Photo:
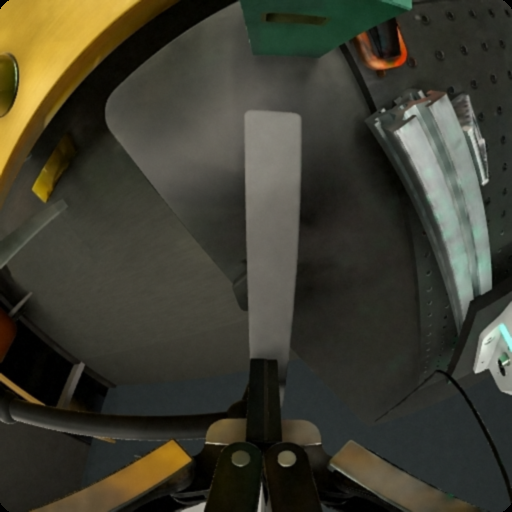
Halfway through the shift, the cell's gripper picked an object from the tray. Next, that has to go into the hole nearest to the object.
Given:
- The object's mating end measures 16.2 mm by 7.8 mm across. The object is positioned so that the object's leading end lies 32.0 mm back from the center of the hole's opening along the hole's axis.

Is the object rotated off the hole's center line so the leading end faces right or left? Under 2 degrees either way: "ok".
ok
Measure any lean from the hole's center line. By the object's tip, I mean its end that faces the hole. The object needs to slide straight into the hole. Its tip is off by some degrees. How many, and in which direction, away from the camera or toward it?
15 degrees, away from the camera.
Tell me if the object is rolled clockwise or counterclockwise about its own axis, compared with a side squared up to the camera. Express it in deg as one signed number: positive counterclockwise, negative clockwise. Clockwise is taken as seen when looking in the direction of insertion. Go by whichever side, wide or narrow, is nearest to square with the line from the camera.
0
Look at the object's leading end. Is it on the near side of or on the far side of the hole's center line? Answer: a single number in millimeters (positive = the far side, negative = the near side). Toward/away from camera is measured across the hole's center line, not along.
-7.3
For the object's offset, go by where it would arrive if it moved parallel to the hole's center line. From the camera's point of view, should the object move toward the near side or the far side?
Toward the far side.
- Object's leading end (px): [272, 111]
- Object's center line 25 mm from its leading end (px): [271, 193]
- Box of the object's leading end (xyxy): [244, 108, 300, 114]
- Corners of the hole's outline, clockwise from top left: [266, 13], [327, 17], [320, 25], [265, 21]
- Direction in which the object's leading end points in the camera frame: [0.00, -0.93, -0.37]
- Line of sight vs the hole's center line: 71 degrees
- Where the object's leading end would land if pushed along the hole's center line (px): [271, 11]
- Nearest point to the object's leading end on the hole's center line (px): [294, 110]
